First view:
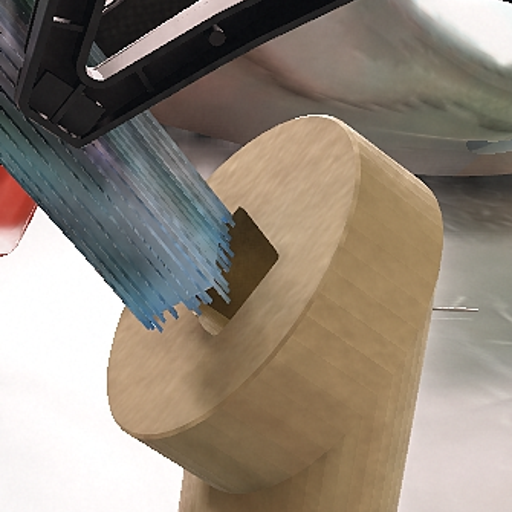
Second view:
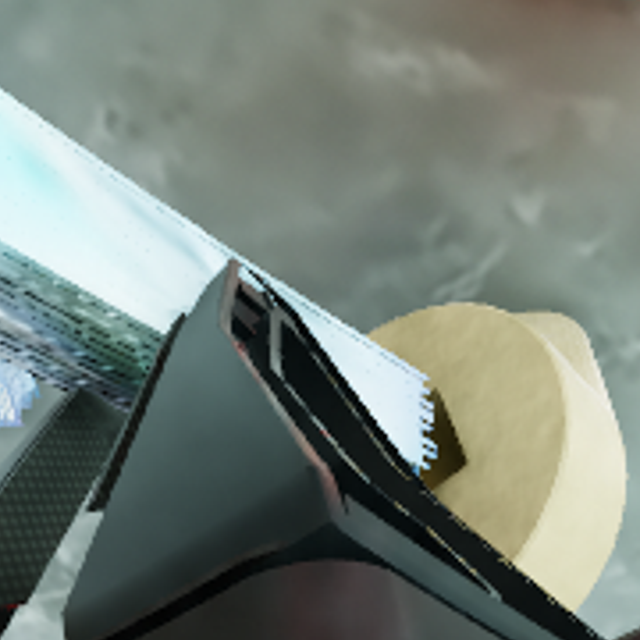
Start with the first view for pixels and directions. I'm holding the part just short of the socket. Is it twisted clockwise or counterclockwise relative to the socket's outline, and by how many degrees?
Clockwise, 23 degrees.
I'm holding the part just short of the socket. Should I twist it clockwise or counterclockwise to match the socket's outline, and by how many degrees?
Counterclockwise, 23 degrees.
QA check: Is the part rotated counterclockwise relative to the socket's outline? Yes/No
No
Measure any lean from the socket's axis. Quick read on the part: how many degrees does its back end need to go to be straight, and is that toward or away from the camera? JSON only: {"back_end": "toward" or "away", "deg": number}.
{"back_end": "away", "deg": 2}
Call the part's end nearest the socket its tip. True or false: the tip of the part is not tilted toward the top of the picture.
True
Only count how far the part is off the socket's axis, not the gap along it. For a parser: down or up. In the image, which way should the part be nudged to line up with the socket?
up
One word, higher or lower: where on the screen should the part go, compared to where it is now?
higher
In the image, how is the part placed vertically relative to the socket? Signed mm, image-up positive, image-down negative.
-4.7 mm
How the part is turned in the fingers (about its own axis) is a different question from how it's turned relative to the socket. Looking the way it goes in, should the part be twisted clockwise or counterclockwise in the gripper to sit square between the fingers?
It should be twisted counterclockwise in the gripper.
